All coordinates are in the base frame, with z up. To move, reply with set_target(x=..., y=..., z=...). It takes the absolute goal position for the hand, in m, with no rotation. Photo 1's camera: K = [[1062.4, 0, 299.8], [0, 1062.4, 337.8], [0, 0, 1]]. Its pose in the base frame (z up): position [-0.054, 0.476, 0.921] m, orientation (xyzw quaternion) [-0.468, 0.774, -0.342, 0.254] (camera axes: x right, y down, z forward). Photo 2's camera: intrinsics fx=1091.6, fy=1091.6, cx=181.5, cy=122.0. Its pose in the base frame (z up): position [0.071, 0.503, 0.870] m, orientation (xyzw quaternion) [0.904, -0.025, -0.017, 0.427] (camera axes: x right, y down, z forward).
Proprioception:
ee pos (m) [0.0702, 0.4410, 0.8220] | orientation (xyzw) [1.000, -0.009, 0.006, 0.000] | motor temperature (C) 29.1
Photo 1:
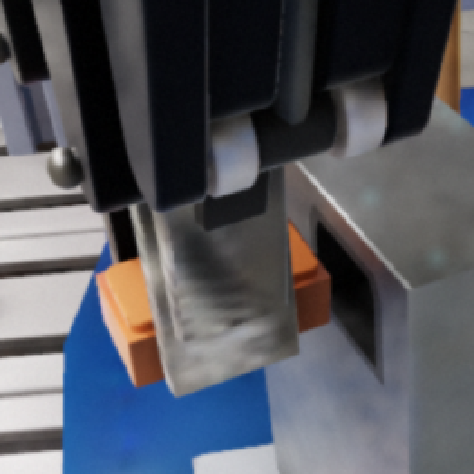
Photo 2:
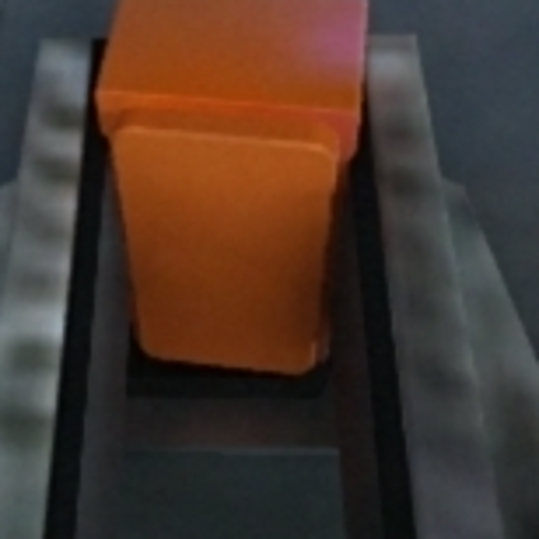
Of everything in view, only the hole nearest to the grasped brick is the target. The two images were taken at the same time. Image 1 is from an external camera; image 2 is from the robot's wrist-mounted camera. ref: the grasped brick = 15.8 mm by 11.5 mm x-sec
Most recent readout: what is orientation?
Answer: [1.000, -0.009, 0.006, 0.000]
